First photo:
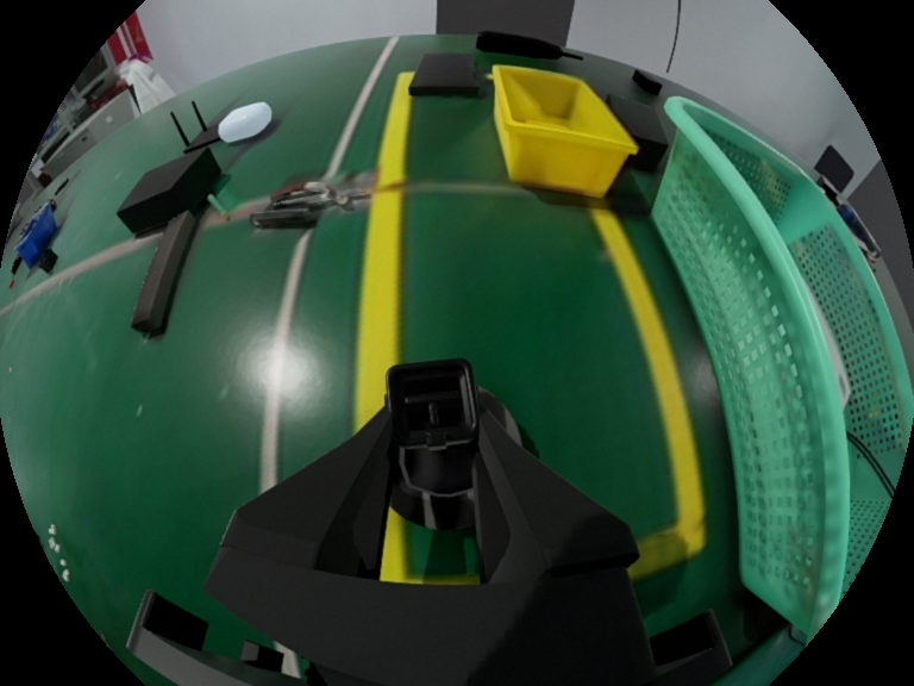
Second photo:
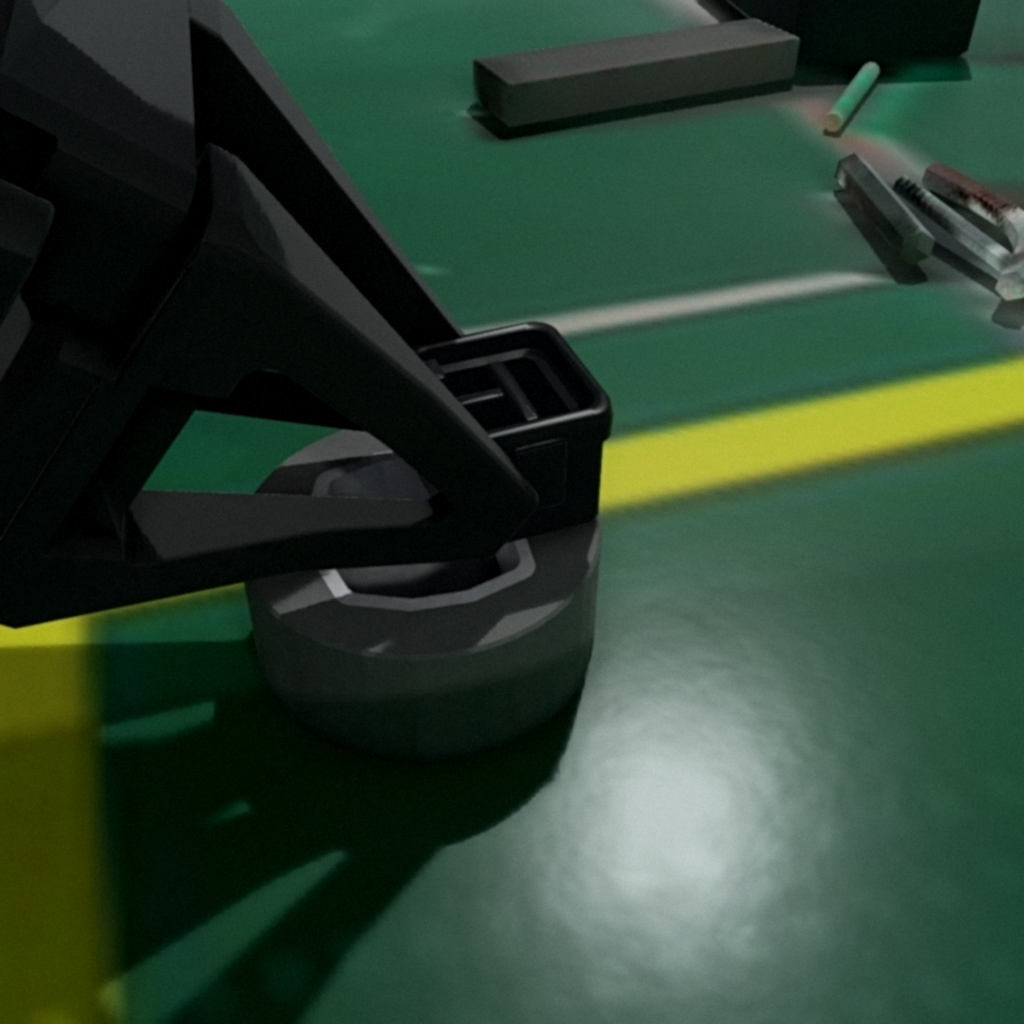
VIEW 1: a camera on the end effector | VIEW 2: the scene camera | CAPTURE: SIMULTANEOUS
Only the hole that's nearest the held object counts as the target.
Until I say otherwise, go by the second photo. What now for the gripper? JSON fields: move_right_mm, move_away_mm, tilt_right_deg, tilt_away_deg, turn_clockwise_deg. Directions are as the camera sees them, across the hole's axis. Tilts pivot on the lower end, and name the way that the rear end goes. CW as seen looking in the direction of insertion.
{"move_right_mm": -14.3, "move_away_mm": -7.4, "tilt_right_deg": 0, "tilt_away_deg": -1, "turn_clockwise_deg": 0}
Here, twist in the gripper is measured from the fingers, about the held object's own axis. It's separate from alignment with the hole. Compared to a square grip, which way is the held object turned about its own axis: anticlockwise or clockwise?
Anticlockwise
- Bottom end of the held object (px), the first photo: (434, 414)
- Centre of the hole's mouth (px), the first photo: (445, 453)
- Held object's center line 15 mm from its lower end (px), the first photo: (432, 406)
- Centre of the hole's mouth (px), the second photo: (421, 522)
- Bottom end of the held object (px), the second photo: (503, 490)
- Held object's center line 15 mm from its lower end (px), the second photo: (503, 420)
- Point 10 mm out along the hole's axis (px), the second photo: (418, 476)
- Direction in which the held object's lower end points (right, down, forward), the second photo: [-0.01, 0.76, 0.65]
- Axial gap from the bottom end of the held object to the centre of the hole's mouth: 0 mm
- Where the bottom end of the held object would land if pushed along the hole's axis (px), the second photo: (503, 492)
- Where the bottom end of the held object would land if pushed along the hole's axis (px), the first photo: (434, 414)
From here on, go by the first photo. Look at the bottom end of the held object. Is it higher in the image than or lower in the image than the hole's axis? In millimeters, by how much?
Higher, 16 mm
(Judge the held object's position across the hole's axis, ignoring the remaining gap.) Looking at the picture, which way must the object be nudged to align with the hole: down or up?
Down
